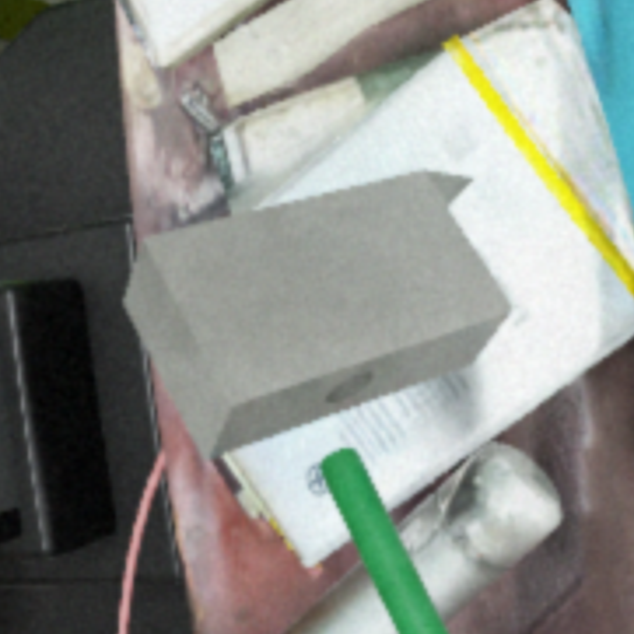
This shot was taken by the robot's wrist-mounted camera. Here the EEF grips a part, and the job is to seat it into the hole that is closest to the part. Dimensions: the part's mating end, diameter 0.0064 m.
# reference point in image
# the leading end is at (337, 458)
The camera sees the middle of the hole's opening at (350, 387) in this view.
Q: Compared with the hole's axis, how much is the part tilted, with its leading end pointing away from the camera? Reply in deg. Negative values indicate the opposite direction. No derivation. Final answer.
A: 10

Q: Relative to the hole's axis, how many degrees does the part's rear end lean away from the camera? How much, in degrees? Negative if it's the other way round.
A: -10

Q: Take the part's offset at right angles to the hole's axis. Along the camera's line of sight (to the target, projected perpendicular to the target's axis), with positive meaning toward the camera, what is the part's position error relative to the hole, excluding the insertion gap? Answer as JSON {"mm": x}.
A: {"mm": 2.5}

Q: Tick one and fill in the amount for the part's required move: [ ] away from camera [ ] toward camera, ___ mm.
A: Away from camera, 2.5 mm

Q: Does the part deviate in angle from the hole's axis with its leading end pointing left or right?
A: Right
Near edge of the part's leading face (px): (332, 449)
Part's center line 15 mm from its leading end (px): (378, 542)
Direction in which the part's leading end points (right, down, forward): [-0.45, -0.76, 0.47]
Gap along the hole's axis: 0.0094 m
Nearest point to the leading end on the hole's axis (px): (380, 438)
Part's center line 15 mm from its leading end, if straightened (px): (387, 543)
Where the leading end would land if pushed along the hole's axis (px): (307, 406)
